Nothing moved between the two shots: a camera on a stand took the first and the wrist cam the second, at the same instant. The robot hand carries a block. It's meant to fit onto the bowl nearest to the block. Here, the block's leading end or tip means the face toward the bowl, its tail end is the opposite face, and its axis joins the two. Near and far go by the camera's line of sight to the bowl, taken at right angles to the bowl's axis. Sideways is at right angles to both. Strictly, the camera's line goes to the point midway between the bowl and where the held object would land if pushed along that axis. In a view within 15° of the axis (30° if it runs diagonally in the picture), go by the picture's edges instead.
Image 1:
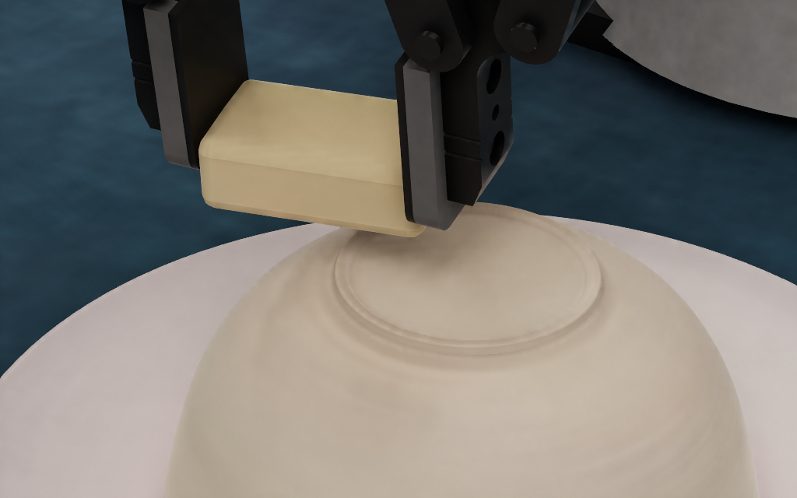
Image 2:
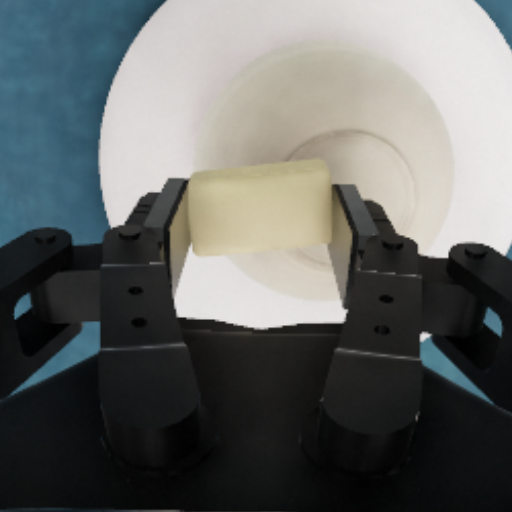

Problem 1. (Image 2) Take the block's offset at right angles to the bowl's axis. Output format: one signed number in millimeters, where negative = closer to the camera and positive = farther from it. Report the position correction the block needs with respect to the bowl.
13

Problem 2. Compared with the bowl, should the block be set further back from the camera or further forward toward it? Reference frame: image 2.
Further back

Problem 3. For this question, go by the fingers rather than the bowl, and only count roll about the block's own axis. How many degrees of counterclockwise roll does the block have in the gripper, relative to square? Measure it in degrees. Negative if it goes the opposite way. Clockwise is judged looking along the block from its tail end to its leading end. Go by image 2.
9

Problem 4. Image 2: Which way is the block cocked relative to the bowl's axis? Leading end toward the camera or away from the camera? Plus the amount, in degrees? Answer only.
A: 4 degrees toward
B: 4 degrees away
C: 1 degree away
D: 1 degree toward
A

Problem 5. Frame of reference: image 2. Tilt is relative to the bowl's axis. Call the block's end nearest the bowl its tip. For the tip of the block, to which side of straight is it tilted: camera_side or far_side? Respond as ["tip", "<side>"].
["tip", "camera_side"]

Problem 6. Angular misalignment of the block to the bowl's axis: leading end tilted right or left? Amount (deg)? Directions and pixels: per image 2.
Right, 2 degrees

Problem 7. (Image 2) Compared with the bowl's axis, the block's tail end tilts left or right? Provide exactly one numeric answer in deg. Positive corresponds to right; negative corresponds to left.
-2
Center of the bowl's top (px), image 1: [466, 274]
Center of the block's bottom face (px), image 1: [331, 191]
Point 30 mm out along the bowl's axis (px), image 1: [470, 133]
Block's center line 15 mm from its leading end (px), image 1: [327, 124]
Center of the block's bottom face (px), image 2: [259, 199]
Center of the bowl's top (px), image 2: [345, 202]
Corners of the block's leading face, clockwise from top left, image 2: [188, 170], [323, 156], [329, 226], [199, 239]
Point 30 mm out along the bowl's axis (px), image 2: [363, 229]
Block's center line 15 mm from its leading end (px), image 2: [259, 216]
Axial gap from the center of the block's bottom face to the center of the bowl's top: 9 mm
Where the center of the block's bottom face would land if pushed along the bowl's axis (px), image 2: [259, 193]
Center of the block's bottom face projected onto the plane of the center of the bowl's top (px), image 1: [331, 230]

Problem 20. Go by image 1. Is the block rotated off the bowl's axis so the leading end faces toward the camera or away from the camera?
Away
